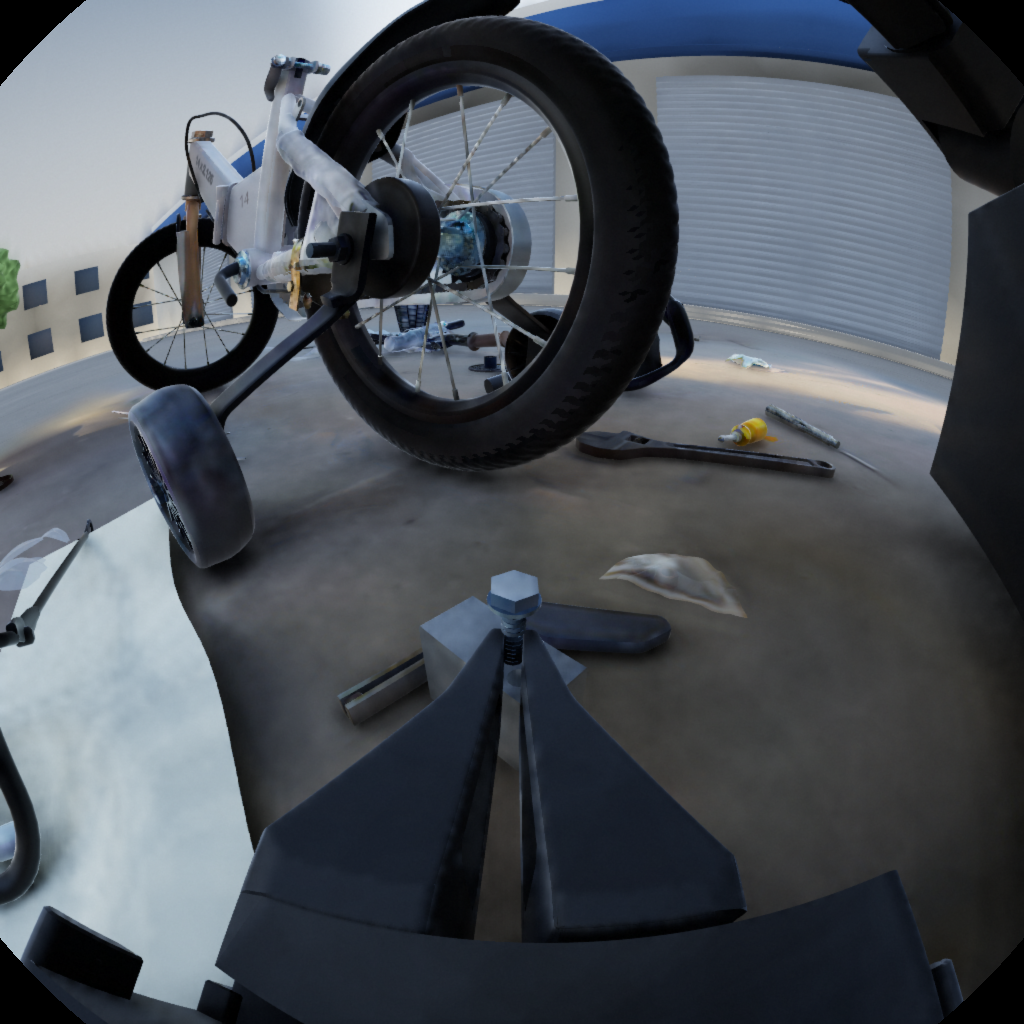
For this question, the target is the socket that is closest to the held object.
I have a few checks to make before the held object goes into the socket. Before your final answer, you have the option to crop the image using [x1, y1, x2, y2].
[410, 550, 630, 770]
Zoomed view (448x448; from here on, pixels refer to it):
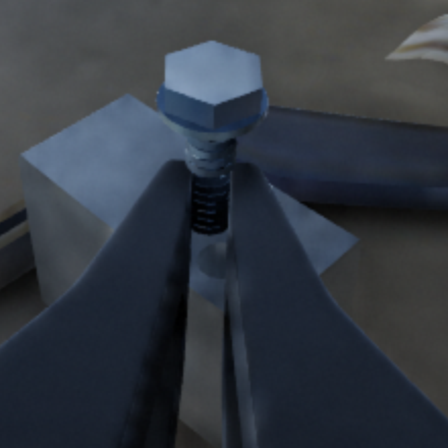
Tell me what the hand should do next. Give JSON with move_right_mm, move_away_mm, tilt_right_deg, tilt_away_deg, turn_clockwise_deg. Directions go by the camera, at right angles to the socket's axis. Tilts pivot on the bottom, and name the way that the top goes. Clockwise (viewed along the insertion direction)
{"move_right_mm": 1.6, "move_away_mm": 8.1, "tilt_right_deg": -1, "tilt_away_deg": -1, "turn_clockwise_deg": 0}
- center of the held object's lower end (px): (209, 218)
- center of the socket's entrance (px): (221, 260)
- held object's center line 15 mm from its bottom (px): (211, 120)
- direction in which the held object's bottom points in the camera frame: [-0.02, 0.89, 0.45]
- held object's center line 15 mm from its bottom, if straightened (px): (209, 121)
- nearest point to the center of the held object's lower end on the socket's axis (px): (223, 172)
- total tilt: 1°
